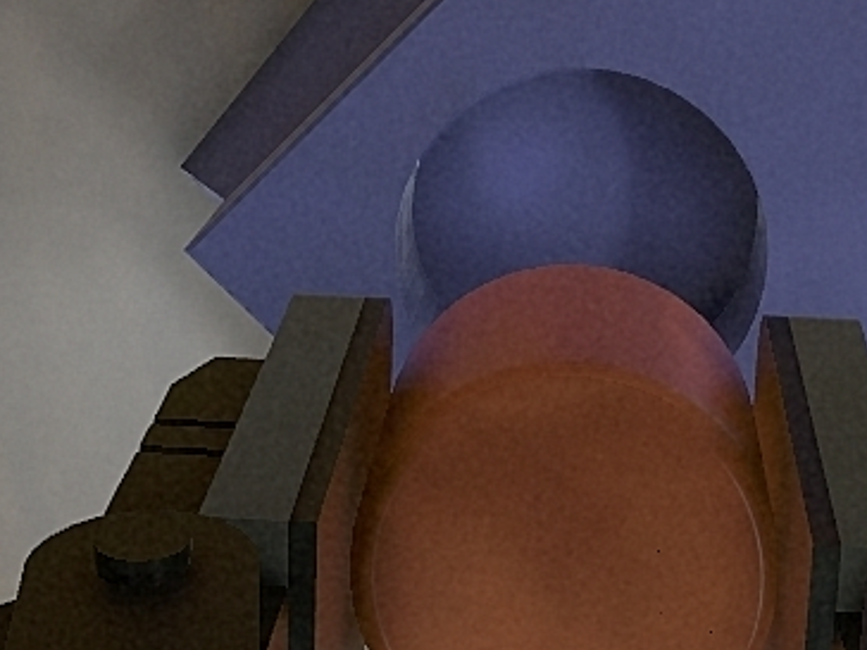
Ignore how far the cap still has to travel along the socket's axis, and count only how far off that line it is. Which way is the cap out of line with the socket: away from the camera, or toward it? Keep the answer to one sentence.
It is out of line away from the camera.
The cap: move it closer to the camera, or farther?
Closer
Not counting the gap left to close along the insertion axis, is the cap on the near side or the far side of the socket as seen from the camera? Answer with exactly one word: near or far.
far
